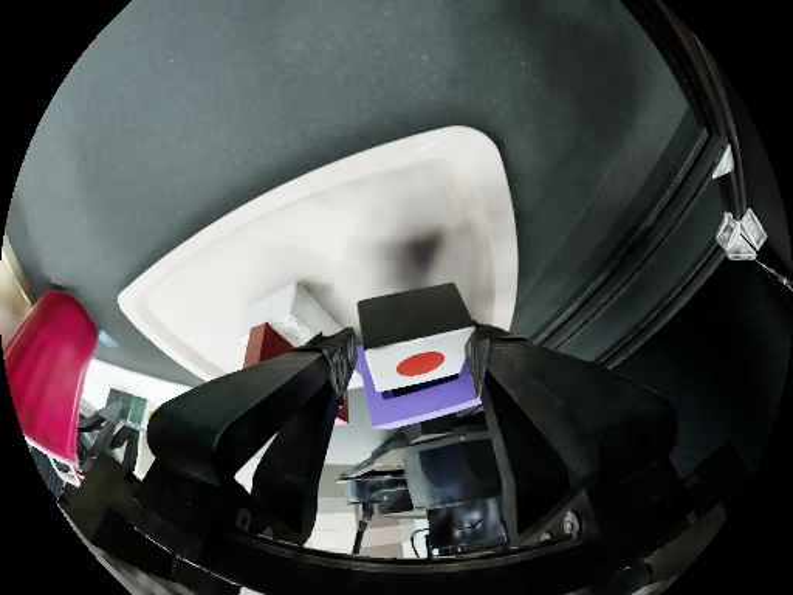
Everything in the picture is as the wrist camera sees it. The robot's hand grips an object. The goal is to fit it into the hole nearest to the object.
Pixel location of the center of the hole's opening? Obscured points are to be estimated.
(415, 369)

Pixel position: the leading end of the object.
(414, 363)

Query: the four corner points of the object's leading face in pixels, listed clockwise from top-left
(369, 352), (446, 335), (460, 373), (376, 393)

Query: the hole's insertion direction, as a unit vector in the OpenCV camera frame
[0.27, 0.45, 0.85]

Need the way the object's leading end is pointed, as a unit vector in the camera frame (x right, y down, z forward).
[0.07, 0.65, 0.76]

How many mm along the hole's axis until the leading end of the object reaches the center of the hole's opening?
Can't tell exactly from this far: about 2 to 17 mm. A closer look would help.

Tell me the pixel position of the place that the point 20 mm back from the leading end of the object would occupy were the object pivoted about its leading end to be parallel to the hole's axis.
(402, 351)

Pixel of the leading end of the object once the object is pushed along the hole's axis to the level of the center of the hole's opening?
(419, 369)

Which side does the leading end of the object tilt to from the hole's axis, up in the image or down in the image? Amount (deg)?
13° down

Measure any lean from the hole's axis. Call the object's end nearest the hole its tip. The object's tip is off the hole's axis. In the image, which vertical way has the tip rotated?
Down

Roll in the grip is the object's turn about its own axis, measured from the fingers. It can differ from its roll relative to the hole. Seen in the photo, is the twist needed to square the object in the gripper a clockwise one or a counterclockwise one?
It's a clockwise twist.

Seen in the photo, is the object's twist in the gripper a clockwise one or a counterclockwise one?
It's a counterclockwise twist.

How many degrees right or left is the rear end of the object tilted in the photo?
11° right.

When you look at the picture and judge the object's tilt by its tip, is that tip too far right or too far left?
The tip is too far left.

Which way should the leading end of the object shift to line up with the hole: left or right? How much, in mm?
1.9 mm left

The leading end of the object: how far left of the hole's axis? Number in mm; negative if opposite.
-1.9

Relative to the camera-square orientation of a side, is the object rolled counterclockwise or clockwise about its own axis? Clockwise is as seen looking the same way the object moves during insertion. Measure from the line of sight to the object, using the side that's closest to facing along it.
Counterclockwise
